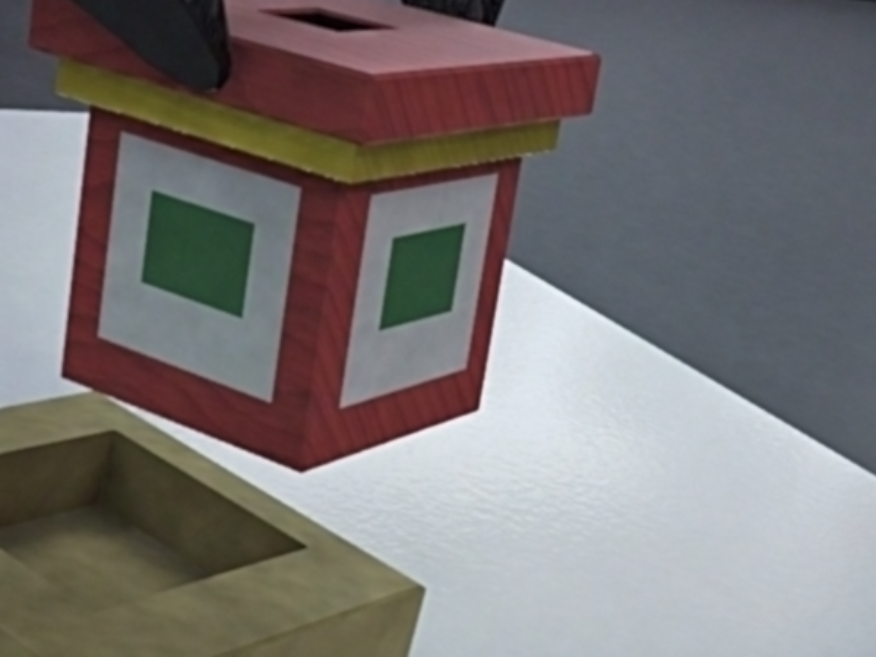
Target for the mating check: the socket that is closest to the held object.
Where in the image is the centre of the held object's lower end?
[274, 395]
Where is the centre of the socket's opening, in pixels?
[105, 512]
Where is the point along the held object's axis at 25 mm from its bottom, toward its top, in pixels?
[293, 261]
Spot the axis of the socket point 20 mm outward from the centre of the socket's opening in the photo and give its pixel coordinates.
[125, 416]
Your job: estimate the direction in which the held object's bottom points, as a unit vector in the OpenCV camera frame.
[-0.16, 0.95, 0.27]
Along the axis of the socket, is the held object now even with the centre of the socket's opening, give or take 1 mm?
no
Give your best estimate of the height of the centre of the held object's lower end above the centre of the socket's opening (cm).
3.62 cm
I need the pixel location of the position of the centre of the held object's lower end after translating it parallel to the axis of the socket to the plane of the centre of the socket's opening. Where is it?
[232, 574]
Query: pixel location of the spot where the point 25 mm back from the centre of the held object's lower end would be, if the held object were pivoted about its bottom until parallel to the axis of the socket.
[305, 265]
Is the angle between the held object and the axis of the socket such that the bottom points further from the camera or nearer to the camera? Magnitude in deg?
nearer, 3 degrees
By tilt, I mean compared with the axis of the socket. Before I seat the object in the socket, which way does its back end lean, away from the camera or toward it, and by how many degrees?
Away from the camera, by 3 degrees.
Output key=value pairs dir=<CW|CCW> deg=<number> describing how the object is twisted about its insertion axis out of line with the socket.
dir=CCW deg=4
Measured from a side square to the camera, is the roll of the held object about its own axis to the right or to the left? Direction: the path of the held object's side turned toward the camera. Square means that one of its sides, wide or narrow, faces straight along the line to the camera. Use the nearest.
left
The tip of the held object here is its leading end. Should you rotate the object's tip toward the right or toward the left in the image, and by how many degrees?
Toward the left, 5°
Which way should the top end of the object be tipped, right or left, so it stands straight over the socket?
It should be tipped right.
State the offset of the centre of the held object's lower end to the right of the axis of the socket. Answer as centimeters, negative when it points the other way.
2.55
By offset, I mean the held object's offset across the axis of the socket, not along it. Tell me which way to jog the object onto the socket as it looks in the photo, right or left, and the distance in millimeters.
Left, 25.5 millimeters
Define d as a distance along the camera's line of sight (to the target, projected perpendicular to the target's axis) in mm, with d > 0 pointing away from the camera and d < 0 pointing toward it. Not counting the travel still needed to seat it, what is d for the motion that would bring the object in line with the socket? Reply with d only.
14.7
